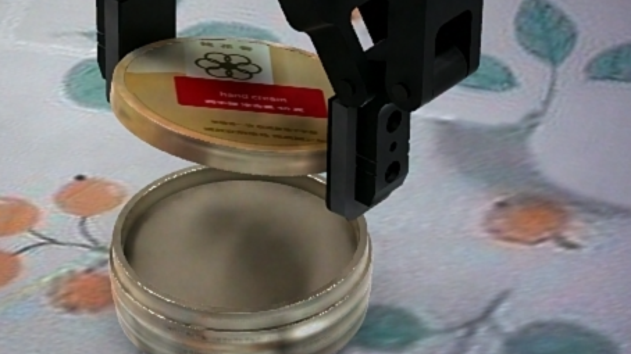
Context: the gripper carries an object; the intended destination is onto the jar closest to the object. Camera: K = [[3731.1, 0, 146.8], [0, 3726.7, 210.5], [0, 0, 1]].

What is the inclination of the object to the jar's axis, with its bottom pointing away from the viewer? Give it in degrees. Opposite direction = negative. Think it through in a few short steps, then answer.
If it were straight, the object would be seen about 55° from end-on
It's seen about 66° from end-on
Its tail end leans 66 - 55 = 11° away from the viewer, so its bottom points toward the viewer
Final answer: -11
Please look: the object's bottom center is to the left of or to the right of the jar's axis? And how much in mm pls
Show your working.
Bottom at x=245, y=115, jar at x=239, y=233
Gap along the axis ≈ 41.9 mm
Pushed straight on, it lands at x=248, y=237
Its miss has a component of 8.6 px to the right
Scale that way ≈ 3.58 px/mm
Offset = 8.6 / 3.58 = 2.4 mm
Final answer: right, 2.4 mm
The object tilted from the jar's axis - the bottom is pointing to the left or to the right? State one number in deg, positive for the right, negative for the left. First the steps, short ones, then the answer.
Bottom at x=245, y=115
10 mm back along its center line: x=250, y=82
If it were straight, that would be at x=244, y=85
The difference has a component of 6.0 px to the right
At about 3.69 px/mm, that's 6.0 / 3.69 = 1.6 mm
Its tail end leans asin(1.6 / 10) = 9° that way, so its bottom points to the left
Final answer: -9
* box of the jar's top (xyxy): [112, 158, 367, 312]
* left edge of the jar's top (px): x=111, y=237
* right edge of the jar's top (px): x=368, y=230
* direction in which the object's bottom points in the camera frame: [-0.13, 0.89, 0.44]
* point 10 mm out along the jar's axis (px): x=239, y=204
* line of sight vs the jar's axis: 53 deg
